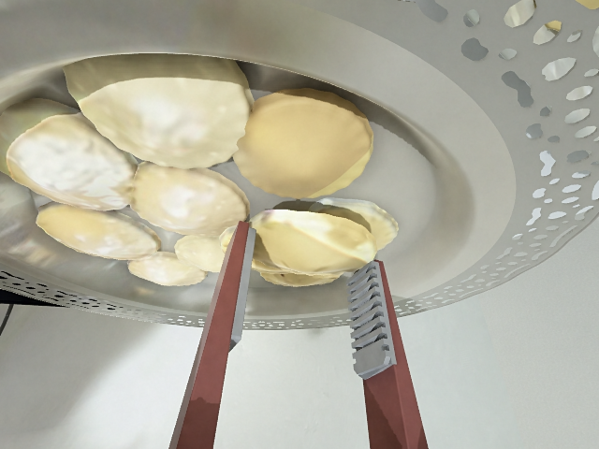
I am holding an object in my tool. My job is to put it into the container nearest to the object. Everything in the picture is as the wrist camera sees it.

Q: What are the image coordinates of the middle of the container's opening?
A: (241, 263)

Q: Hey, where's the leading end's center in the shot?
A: (311, 244)

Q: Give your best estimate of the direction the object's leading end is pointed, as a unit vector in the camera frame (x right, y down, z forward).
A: [0.08, -0.84, 0.53]

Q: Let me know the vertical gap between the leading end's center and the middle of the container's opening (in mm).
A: 4.3 mm

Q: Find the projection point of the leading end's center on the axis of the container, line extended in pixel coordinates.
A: (240, 271)

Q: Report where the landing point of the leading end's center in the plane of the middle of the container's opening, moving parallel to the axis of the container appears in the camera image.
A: (311, 235)

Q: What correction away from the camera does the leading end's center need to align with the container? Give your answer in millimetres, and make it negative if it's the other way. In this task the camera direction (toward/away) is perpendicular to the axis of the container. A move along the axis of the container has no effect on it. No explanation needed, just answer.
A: 33.2

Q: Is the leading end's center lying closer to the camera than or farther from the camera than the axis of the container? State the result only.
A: closer

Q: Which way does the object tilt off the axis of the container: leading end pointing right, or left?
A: right

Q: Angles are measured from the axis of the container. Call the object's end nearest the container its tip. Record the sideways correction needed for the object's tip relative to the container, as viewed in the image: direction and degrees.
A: Left, 4°
